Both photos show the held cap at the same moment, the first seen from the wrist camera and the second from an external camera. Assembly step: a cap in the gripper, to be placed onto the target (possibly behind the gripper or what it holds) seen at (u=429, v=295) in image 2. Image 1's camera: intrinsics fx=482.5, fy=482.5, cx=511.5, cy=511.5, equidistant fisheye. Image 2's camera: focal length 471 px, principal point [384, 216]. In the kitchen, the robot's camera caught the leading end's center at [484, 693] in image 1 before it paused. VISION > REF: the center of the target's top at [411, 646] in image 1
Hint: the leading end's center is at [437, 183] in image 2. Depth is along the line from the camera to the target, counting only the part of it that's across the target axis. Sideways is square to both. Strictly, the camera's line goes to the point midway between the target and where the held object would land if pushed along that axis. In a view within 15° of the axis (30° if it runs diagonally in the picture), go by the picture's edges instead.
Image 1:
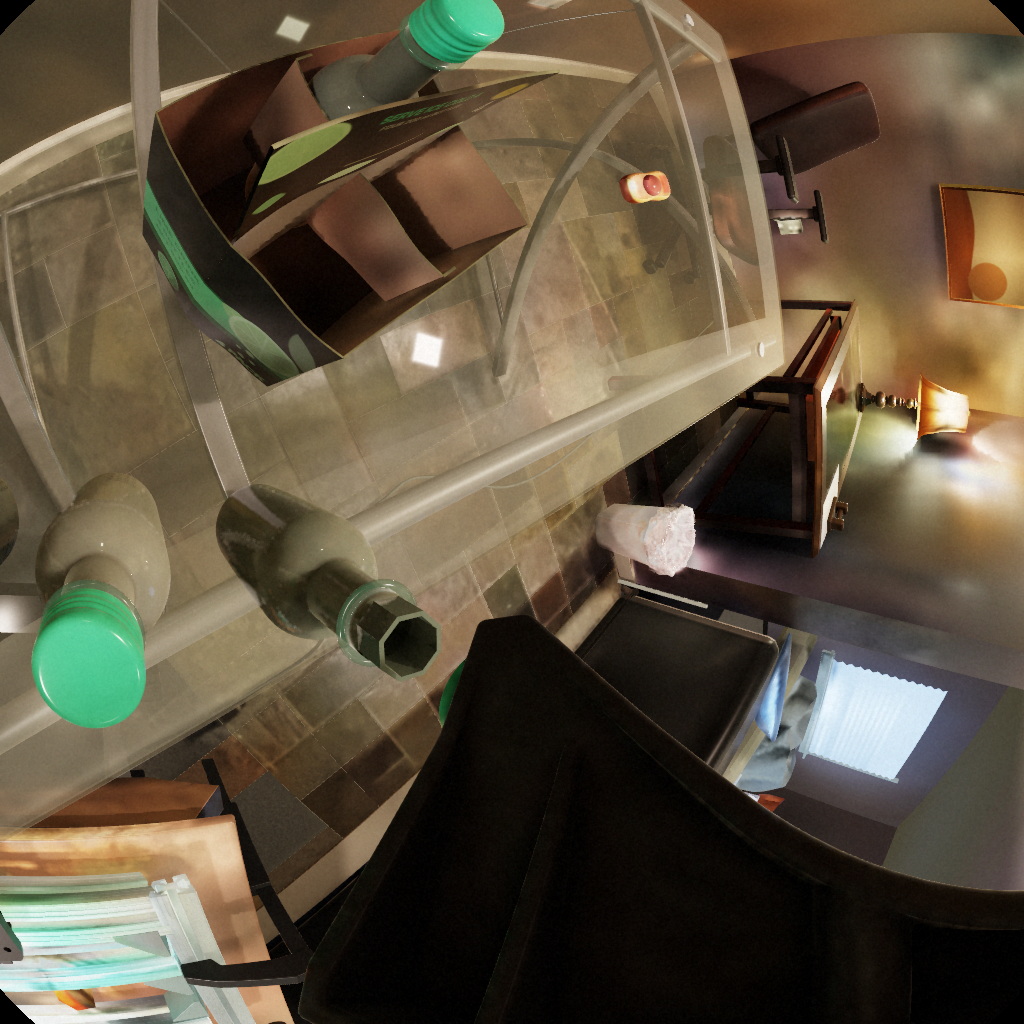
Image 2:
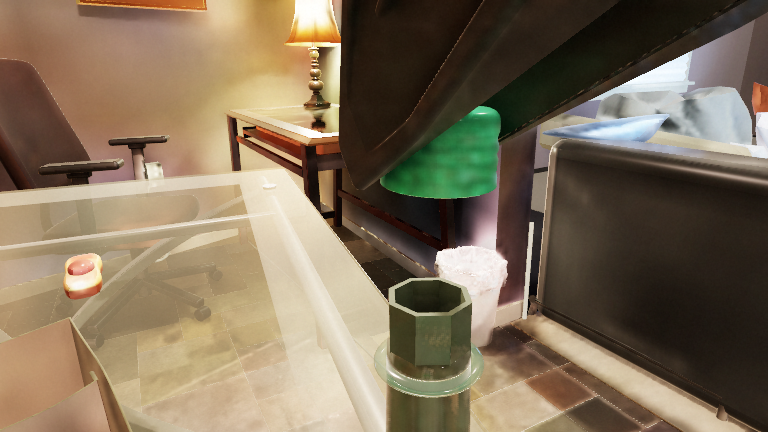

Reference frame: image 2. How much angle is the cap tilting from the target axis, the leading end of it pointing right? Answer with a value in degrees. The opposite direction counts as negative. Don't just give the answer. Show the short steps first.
Leading end at [437, 183]
10 mm back along its center line: [439, 138]
If it were straight, that would be at [438, 138]
The difference has a component of 1.1 px right
At about 4.66 px/mm, that's 1.1 / 4.66 = 0.2 mm
Its back end leans asin(0.2 / 10) = 1° that way, so its leading end points left
So: -1

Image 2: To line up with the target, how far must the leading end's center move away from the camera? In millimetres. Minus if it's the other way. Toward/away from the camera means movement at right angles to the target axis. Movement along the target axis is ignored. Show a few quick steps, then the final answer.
Image 2: leading end at [437, 183], target at [429, 295]
Image 1: leading end at [484, 693], target at [411, 646]
Let g be the gap along the axis, d the offset away from image 2's camera, and s the offset to the right in image 2
s ≈ 1.6 mm
In image 2 it looks 24.5 mm out along the axis: 0.89 g + 0.46 d = 24.5
In image 1 it looks -0.4 mm across the axis (down is positive): -0.6 d + 0.8 s = -0.4
Solving: g = 26.1 mm, d = 2.8 mm
So: -2.8
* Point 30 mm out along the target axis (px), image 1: [486, 697]
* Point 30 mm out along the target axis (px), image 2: [430, 169]
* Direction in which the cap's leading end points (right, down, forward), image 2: [-0.01, 0.95, 0.30]
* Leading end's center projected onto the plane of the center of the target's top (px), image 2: [435, 290]
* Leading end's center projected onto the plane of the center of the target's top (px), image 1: [419, 650]

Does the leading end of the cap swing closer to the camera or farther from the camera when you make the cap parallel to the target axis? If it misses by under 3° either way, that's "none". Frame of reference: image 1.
none
